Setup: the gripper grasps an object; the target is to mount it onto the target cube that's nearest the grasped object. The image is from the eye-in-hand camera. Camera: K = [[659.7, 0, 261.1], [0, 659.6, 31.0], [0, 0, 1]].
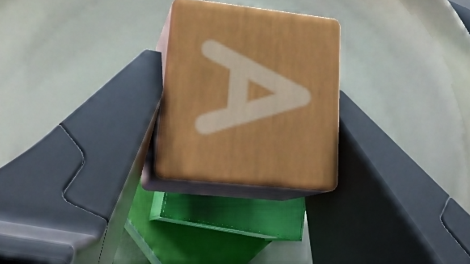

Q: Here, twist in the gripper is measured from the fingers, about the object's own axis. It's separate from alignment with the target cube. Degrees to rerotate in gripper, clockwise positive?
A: +5°
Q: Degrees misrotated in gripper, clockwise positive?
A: -5°
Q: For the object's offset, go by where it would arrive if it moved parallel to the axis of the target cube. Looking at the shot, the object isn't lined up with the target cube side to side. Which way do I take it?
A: Right
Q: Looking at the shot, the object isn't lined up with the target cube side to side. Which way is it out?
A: Left
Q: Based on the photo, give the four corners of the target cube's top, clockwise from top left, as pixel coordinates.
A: (187,72), (320,101), (302,242), (158,217)
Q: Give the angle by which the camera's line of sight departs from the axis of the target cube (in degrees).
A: 14 degrees
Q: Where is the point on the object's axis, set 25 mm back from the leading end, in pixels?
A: (249,96)
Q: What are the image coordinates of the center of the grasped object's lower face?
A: (220,121)
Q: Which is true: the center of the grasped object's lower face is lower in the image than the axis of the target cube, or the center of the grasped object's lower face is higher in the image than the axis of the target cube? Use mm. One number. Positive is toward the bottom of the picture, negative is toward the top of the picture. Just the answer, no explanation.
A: -5.3
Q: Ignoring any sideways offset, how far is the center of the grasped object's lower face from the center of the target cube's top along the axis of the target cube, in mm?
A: Unclear when looking along the axis: roughly 2 to 18 mm. A look from the side would settle it.
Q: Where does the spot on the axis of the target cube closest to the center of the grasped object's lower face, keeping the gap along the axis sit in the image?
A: (256,149)
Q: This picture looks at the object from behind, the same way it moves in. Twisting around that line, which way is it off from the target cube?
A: Counterclockwise.
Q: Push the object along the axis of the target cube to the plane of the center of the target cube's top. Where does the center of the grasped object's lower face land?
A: (211,130)
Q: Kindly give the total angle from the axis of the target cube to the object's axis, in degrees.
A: 0 degrees
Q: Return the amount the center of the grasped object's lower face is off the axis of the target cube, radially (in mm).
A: 9.0 mm
